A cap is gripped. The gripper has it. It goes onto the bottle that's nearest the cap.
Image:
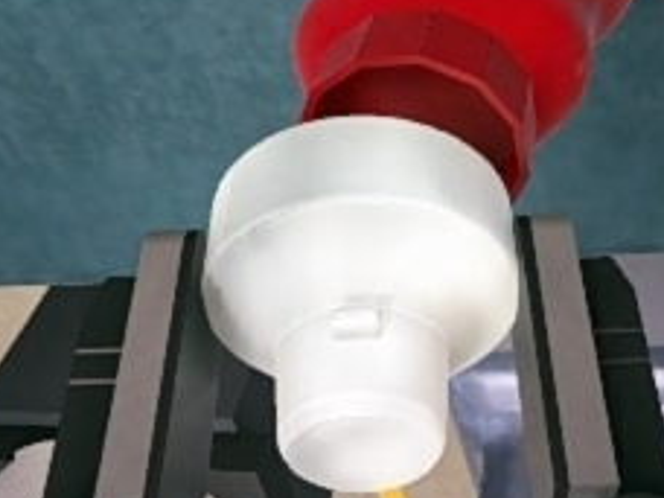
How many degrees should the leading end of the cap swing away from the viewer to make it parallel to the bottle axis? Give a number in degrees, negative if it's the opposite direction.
4

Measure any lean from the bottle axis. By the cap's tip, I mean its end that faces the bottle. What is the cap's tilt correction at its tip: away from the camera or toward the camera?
The tip needs 4° away from the camera.

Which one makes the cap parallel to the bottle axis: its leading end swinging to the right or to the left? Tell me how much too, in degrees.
right, 13°

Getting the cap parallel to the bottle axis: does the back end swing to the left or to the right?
left

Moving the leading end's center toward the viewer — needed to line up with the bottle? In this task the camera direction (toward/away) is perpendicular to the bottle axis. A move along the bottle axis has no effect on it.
yes

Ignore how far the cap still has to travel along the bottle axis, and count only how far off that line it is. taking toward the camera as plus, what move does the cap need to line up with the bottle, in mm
+2 mm
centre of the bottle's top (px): (410, 156)
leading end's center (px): (362, 222)
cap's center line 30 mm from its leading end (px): (362, 412)
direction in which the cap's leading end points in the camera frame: [-0.02, -0.70, 0.72]
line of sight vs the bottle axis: 39°
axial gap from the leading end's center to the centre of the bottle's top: 14 mm
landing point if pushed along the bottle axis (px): (382, 160)
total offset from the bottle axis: 5 mm
